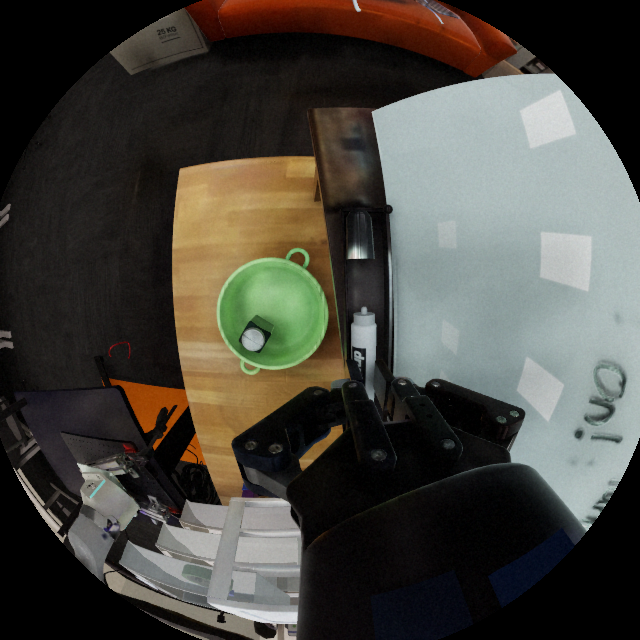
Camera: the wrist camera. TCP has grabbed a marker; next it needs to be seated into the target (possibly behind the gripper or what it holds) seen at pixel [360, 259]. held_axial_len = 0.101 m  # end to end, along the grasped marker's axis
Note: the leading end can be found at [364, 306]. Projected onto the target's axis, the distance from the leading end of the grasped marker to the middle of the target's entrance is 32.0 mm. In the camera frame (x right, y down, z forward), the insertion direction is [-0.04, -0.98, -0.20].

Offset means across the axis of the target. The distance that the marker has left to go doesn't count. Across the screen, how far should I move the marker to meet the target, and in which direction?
2 mm to the left
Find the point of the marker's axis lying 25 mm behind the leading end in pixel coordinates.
[364, 341]
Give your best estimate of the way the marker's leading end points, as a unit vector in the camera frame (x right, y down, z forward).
[-0.05, -0.98, -0.21]
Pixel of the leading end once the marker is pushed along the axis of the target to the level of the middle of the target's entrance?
[362, 259]
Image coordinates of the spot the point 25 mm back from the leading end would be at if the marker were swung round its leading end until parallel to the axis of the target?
[364, 341]
